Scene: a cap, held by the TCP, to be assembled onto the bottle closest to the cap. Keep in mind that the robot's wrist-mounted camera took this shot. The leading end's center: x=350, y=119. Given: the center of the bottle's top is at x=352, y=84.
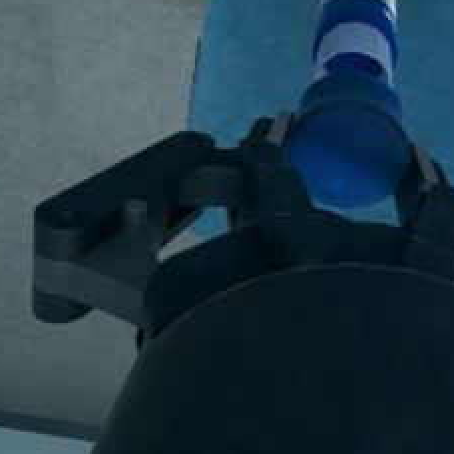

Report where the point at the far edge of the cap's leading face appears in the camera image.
x=347, y=163

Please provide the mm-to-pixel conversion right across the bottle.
2.0

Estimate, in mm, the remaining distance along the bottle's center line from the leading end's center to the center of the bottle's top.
33.7 mm

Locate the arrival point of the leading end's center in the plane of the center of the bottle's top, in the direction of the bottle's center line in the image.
x=352, y=78

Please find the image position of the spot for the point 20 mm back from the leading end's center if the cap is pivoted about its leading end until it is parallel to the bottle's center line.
x=348, y=149

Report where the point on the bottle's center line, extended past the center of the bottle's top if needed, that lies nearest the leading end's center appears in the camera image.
x=349, y=125

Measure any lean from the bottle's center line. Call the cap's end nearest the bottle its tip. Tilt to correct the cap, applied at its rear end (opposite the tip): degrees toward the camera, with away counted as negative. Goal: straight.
-6°

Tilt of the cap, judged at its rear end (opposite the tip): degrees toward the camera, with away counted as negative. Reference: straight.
6°

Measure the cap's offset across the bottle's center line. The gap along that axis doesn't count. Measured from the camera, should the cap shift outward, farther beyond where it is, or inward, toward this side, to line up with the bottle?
Outward

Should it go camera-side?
No.
